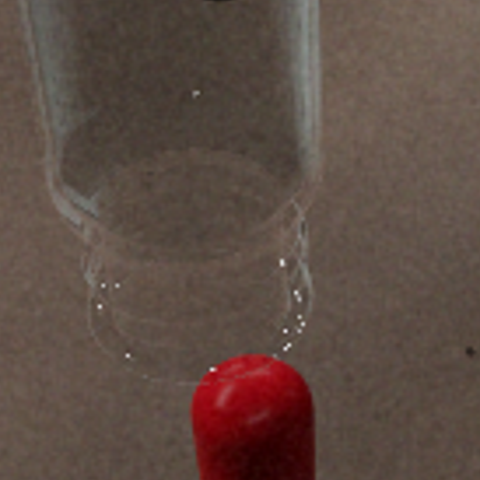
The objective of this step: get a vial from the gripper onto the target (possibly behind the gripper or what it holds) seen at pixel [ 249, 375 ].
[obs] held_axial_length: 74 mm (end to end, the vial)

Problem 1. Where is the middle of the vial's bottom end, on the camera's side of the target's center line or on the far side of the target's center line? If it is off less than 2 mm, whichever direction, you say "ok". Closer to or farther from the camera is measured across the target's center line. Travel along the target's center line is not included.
Far side
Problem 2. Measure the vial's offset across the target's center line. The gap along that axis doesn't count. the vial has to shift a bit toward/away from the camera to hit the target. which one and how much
toward, 9 mm
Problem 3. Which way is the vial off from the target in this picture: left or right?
left
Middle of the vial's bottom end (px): (201, 311)
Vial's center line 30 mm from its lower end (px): (175, 64)
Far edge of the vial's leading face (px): (195, 240)
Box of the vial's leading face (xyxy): [88, 239, 313, 389]
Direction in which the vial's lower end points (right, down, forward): [0.04, 0.72, 0.70]
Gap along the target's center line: 1 mm
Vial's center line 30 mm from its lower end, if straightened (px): (174, 65)
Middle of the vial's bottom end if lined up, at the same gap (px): (248, 366)
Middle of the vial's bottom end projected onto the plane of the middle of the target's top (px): (202, 320)
